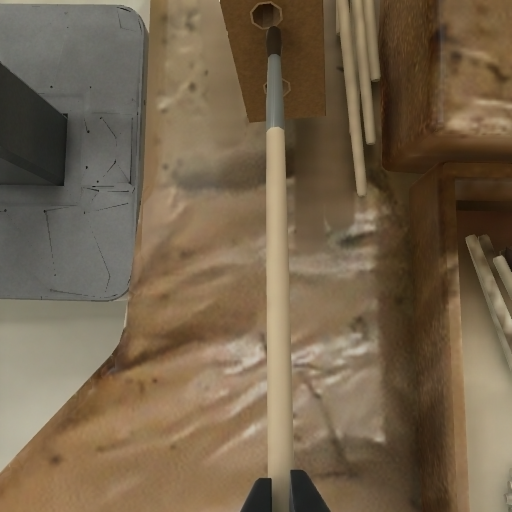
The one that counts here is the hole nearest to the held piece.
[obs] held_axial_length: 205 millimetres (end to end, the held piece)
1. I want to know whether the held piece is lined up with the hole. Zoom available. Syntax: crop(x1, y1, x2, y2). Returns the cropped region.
crop(220, 0, 320, 100)
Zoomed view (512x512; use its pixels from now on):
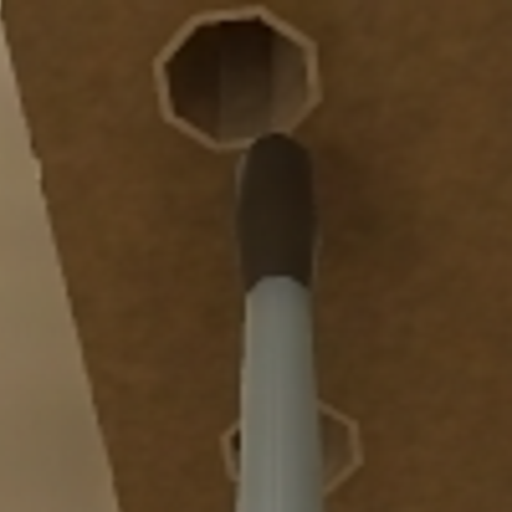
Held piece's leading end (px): (275, 132)
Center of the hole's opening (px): (237, 81)
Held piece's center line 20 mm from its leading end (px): (278, 321)
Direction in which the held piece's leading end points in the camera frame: [0.00, -0.88, 0.48]
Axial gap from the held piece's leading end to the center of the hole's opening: 1 mm
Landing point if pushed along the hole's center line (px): (275, 120)
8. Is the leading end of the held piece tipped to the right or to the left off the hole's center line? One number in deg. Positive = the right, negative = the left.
0
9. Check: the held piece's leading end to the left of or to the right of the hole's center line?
Right
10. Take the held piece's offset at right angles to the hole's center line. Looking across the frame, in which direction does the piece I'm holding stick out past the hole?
To the right.
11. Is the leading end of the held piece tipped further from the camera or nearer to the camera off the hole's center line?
Further
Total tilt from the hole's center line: 4 degrees
